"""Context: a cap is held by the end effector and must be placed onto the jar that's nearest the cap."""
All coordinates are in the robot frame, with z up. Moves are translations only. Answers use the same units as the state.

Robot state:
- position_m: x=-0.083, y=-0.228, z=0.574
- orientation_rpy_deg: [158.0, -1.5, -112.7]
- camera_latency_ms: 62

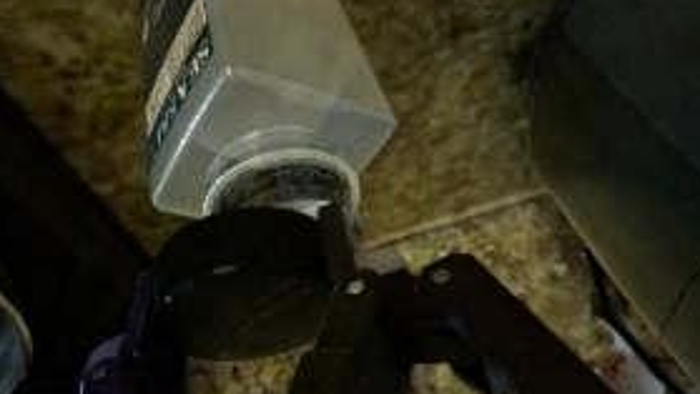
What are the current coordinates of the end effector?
x=-0.083, y=-0.228, z=0.574
